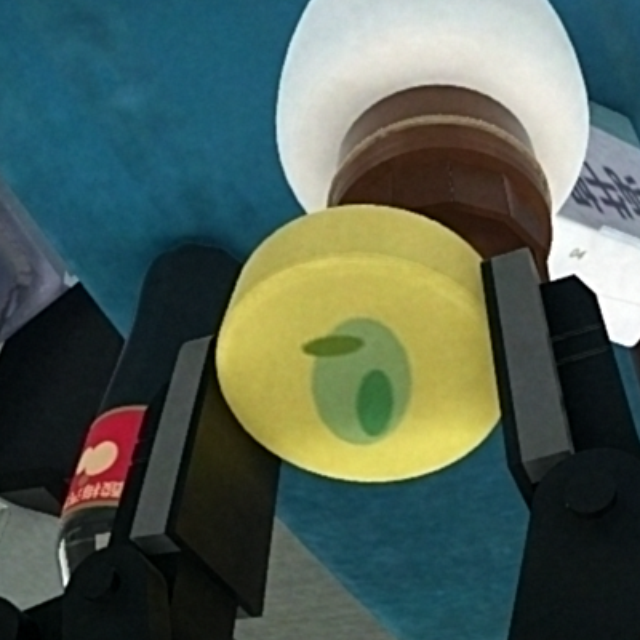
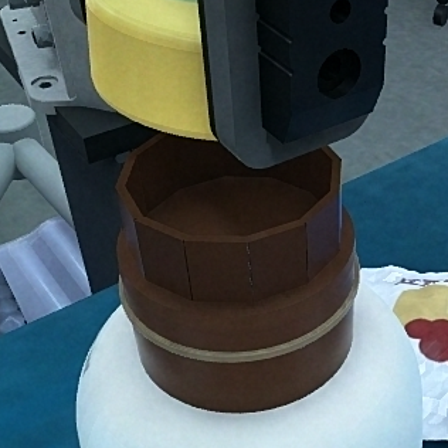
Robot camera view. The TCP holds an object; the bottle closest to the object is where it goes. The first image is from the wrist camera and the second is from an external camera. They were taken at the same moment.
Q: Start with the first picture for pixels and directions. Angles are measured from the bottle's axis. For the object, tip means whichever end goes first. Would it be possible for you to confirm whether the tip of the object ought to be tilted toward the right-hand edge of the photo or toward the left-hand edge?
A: It ought to be tilted toward the left-hand edge.
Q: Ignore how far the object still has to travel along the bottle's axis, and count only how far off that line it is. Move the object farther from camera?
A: Yes
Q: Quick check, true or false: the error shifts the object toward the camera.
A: True
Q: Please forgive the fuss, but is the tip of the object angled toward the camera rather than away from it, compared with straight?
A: No
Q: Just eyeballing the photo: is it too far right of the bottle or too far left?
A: It's too far left.
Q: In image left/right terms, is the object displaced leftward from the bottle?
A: Yes
